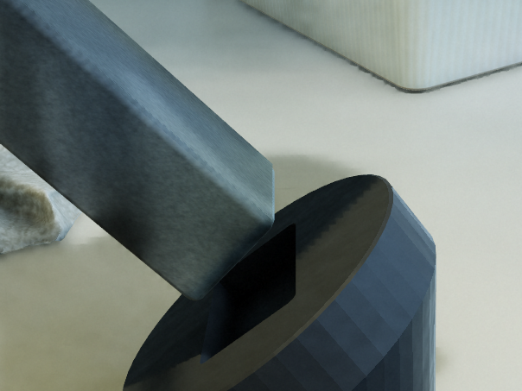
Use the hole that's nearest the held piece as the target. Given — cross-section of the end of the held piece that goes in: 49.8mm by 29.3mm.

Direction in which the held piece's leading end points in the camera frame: [0.73, 0.64, 0.22]
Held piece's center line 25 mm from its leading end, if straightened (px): (179, 163)
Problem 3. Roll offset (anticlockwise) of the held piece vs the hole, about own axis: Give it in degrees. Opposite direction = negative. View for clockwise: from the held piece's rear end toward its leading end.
+1.4
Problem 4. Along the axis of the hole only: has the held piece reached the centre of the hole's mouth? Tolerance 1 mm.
No
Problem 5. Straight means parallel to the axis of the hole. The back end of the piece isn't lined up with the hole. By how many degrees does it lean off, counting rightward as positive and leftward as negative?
-7.9°
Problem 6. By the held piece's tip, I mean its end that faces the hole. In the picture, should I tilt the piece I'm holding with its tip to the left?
Yes
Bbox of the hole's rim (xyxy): [198, 220, 295, 366]
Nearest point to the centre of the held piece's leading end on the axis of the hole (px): (218, 250)
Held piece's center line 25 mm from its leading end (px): (169, 172)
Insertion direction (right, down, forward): [0.62, 0.74, 0.26]
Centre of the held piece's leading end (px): (241, 234)
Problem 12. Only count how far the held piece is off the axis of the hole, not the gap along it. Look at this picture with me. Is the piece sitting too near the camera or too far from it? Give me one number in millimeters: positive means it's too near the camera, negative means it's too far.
+2.2 mm
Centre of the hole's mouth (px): (251, 287)
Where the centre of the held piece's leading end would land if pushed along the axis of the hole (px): (273, 271)
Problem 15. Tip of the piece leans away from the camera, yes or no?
No
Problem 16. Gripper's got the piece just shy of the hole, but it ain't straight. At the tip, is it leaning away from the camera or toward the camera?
Toward
